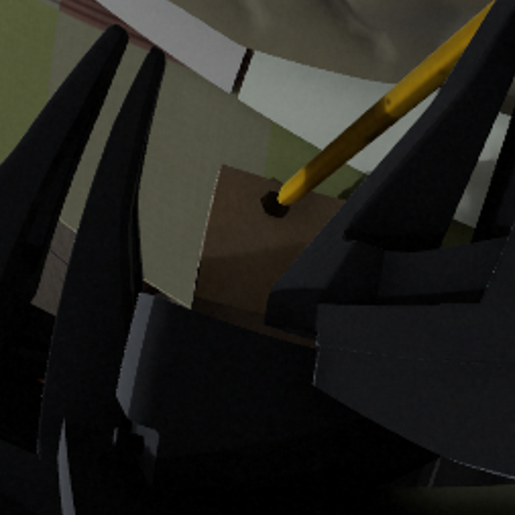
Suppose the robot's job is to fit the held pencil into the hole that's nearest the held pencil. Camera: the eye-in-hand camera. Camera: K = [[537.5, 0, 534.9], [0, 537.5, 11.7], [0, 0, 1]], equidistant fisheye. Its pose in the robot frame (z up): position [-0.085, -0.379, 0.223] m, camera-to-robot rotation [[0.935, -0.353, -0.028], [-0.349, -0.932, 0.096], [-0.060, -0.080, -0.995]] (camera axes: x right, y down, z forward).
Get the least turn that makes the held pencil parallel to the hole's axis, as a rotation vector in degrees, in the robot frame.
[-5, -3, 13]
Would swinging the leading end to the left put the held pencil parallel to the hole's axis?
No
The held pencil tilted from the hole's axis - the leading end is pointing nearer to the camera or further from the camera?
Further
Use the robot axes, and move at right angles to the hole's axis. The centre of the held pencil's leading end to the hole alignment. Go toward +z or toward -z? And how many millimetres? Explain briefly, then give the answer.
Move to the right ≈ -1.4 mm, along [0.62, -0.70, -0.36]
Move further from the camera ≈ 2.4 mm, along [0.12, 0.53, -0.84]
z: -1.4 × -0.36 + 2.4 × -0.84 = -1.5 mm
Answer: 1.5 mm -z
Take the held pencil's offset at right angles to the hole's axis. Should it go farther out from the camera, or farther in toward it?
Farther out from the camera, 2.4 mm.
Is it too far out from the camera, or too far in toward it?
Too far in toward the camera, 2.4 mm.
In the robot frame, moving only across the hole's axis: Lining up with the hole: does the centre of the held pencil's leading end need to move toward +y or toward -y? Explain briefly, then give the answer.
Move to the right ≈ -1.4 mm, along [0.62, -0.70, -0.36]
Move further from the camera ≈ 2.4 mm, along [0.12, 0.53, -0.84]
y: -1.4 × -0.7 + 2.4 × 0.53 = 2.3 mm
Answer: +y
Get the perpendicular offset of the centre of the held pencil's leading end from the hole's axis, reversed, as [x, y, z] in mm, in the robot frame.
[-0.6, 2.3, -1.5]
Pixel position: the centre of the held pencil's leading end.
[281, 200]
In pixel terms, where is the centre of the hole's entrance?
[275, 204]
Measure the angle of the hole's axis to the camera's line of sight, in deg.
35
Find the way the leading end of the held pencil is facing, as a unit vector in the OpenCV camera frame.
[-0.72, 0.58, 0.40]
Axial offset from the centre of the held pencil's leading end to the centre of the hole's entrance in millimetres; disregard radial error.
6.9 mm
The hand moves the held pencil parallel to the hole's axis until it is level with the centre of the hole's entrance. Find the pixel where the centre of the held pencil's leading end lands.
[277, 211]
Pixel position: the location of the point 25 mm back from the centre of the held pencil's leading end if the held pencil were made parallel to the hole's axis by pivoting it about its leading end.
[301, 157]
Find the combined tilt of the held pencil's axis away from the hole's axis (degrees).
14
